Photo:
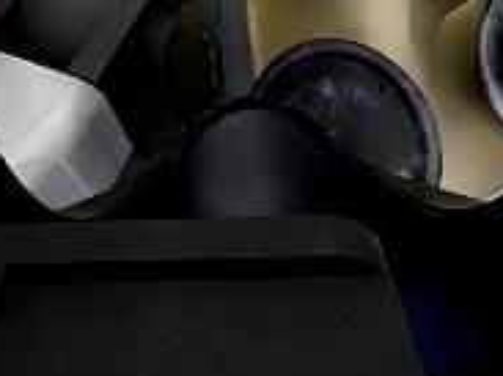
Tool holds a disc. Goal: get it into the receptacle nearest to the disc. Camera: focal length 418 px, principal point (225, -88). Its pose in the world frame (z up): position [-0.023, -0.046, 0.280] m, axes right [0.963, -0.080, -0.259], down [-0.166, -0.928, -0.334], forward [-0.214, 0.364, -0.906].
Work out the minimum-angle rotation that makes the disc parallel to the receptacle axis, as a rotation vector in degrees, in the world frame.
[0, -13, 0]
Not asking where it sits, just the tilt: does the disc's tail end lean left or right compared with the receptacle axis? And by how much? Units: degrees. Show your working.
Leading end at (258, 185)
10 mm back along its center line: (259, 192)
If it were straight, that would be at (252, 193)
The difference has a component of 6.6 px right
At about 2.97 px/mm, that's 6.6 / 2.97 = 2.2 mm
Its tail end leans asin(2.2 / 10) = 13° that way, so its leading end points left
Answer: Right, 13°
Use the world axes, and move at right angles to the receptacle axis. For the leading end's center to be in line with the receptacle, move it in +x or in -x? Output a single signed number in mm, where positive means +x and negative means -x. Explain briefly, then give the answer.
Move right ≈ 27.9 mm, along [1.00, -0.08, 0.00]
Move down in the image ≈ -14.2 mm, along [-0.08, -1.00, 0.00]
x: 27.9 × 1.0 + -14.2 × -0.08 = 29.0 mm
Answer: 29.0
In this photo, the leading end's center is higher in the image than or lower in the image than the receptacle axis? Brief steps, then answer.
Leading end at (258, 185), receptacle at (335, 139)
Gap along the axis ≈ 10.0 mm
Pushed straight in, it lands at (263, 178)
Its miss has a component of 43.4 px down in the image
Scale that way ≈ 3.05 px/mm
Offset = 43.4 / 3.05 = 14.2 mm
Answer: Lower
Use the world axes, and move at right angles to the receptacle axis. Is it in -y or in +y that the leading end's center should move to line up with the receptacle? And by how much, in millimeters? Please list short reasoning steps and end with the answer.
Move right ≈ 27.9 mm, along [1.00, -0.08, 0.00]
Move down in the image ≈ -14.2 mm, along [-0.08, -1.00, 0.00]
y: 27.9 × -0.08 + -14.2 × -1.0 = 12.0 mm
Answer: +y, 12.0 mm
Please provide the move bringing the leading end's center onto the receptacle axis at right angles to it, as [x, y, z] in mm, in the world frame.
[28.9, 11.9, 0.0]
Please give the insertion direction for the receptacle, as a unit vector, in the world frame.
[0.00, 0.00, -1.00]
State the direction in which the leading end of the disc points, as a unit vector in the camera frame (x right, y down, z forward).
[0.04, 0.37, 0.93]
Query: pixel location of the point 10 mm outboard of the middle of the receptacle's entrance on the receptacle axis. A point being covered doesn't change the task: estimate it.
(335, 143)
